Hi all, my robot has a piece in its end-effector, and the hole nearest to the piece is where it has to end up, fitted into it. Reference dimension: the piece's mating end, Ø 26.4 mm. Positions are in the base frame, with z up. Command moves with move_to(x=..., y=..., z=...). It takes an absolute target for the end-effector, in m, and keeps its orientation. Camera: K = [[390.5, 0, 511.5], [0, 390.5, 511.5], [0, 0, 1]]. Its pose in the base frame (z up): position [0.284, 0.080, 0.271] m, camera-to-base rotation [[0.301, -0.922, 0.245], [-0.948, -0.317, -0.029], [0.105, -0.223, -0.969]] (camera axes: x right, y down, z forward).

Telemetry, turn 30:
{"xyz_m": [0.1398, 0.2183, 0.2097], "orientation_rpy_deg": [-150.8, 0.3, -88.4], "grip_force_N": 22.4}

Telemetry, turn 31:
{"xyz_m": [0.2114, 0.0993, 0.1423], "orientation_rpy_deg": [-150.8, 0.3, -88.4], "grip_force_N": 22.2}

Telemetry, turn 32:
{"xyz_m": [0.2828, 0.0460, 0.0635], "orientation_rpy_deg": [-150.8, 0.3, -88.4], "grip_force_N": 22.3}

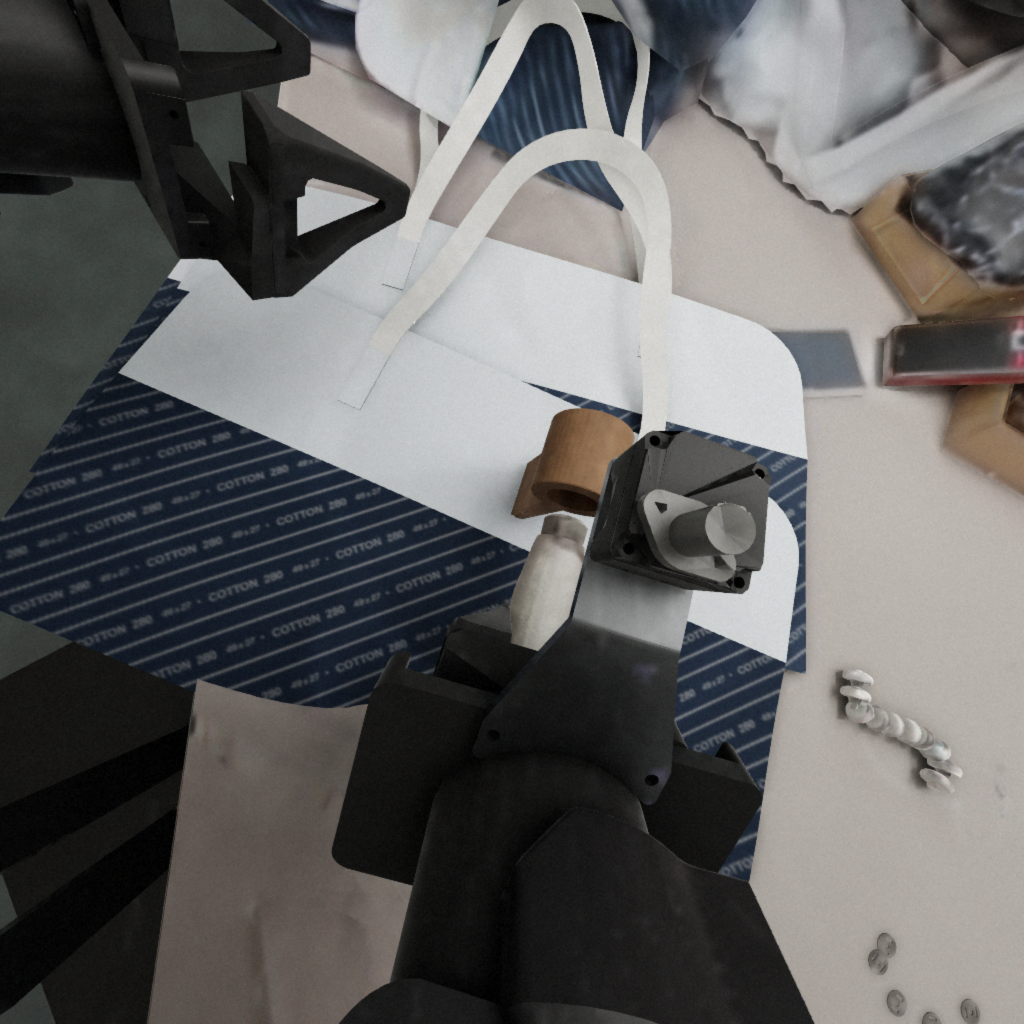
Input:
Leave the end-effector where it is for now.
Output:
move_to(x=0.2828, y=0.0460, z=0.0635)
